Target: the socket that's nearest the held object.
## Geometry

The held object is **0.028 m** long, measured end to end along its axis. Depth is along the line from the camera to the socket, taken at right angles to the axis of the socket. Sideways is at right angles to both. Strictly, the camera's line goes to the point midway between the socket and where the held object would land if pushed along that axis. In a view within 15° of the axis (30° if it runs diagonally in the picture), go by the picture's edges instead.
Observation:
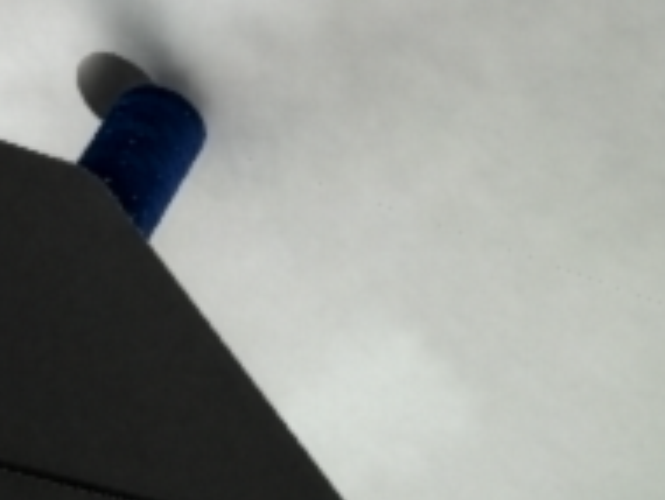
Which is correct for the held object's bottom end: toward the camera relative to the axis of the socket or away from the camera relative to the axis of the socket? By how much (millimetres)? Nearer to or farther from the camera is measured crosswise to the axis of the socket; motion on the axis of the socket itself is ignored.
Toward, 3 mm
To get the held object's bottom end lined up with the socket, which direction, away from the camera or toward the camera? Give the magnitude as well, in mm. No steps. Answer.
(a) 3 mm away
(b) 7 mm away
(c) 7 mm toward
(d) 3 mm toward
a
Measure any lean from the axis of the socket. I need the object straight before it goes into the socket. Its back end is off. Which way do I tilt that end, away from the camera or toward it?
Away from the camera.
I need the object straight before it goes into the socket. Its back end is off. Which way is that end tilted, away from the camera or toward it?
Toward the camera.
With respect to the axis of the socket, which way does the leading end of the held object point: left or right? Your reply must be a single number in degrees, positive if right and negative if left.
-5
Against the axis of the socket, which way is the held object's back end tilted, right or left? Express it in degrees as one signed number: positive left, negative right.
-5
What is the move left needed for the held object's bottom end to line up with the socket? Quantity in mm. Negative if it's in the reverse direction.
+4
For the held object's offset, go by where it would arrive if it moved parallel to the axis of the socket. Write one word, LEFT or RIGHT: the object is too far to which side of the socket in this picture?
RIGHT
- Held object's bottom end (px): (160, 122)
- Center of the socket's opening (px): (120, 96)
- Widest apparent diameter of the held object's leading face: 98 px
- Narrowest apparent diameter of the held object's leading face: 72 px
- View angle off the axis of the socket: 53°
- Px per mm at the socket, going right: 11.7
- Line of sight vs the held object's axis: 42°
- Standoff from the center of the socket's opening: 1 mm
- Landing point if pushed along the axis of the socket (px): (167, 113)
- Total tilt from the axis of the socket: 12°
